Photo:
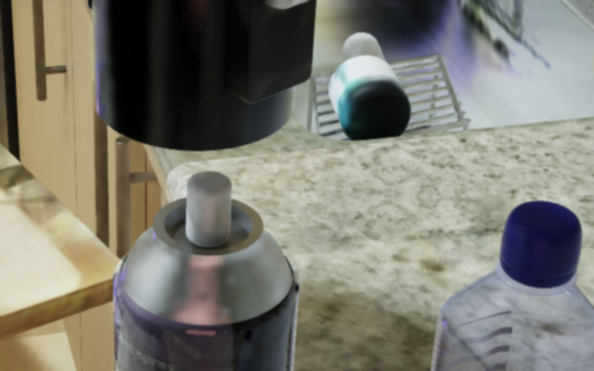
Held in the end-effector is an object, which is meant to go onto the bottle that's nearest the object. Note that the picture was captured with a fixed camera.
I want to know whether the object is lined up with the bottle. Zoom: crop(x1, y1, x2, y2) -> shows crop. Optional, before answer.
crop(70, 0, 350, 280)
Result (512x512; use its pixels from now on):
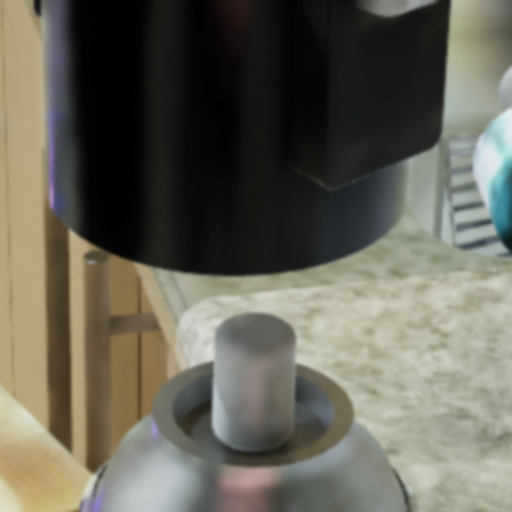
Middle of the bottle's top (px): [255, 329]
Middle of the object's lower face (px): [228, 184]
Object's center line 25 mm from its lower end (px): [231, 23]
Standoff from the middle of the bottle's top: 22.2 mm
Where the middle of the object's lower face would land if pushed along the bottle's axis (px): [226, 318]

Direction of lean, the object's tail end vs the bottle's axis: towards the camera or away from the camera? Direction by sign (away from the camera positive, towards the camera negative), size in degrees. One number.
-1

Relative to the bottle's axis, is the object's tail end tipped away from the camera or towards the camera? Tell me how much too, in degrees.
Towards, 1 degree

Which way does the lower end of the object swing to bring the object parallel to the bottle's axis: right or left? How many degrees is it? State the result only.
0 degrees

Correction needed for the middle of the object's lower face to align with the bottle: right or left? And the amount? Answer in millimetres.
Right, 4.3 mm

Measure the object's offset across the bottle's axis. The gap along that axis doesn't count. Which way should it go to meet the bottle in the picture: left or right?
Right

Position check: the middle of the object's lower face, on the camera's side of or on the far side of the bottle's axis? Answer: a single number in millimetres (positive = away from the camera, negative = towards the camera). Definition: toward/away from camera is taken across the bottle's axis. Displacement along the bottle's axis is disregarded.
3.0

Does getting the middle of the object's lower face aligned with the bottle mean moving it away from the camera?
No
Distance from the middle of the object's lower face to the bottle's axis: 5.2 mm
